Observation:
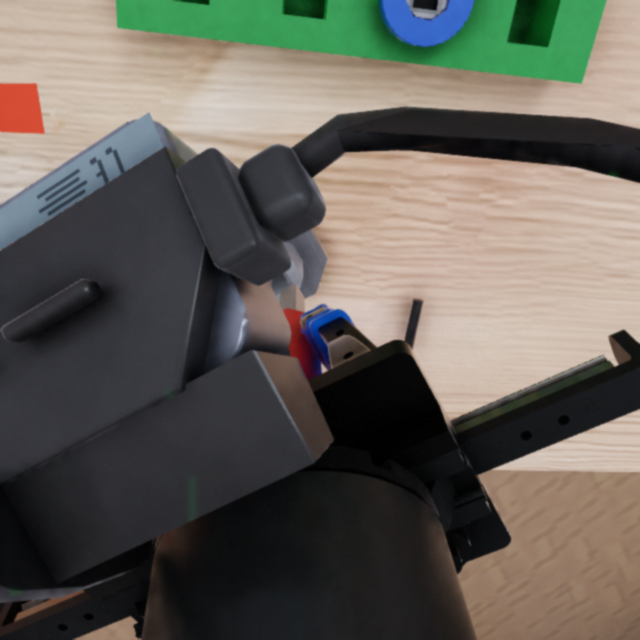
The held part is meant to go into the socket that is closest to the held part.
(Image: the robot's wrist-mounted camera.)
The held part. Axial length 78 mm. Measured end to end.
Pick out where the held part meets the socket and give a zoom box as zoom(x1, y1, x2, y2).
zoom(240, 200, 380, 340)
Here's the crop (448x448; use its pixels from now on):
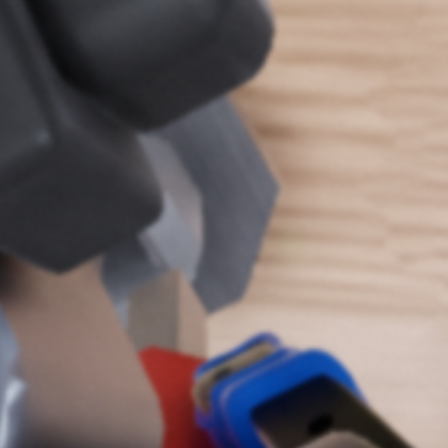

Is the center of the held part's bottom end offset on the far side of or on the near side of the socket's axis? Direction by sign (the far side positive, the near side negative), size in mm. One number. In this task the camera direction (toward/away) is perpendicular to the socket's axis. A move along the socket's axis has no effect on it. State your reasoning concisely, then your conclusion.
Leading end at x=168, y=296, socket at x=110, y=259
Gap along the axis ≈ 18.7 mm
Pushed straight in, it lands at x=169, y=240
Its miss has a component of 22.3 px to the near side
Scale that way ≈ 6.56 px/mm
Offset = 22.3 / 6.56 = 3.4 mm
Answer: -3.4

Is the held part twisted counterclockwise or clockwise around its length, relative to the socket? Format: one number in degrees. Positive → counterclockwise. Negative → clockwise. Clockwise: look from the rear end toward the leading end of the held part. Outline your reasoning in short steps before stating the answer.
Across its leading end, its midline runs from x=144, y=309 to x=191, y=284
Matched to the socket, that would run from x=144, y=308 to x=191, y=284
So it's rolled about 1° counterclockwise
Answer: 1

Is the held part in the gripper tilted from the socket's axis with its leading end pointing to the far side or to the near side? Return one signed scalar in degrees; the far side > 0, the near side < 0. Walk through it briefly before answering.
Leading end at x=168, y=296
30 mm back along its center line: x=164, y=405
If it were straight, that would be at x=165, y=404
The difference has a component of 0.5 px to the far side
At about 7.58 px/mm, that's 0.5 / 7.58 = 0.1 mm
Its rear end leans asin(0.1 / 30) = 0° that way
Answer: 0
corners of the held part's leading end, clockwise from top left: x=130, y=287, x=178, y=262, x=205, y=306, x=158, y=330
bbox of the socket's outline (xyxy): [51, 204, 168, 311]
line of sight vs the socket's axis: 24 degrees
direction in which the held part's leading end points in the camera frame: [-0.03, -0.46, 0.89]
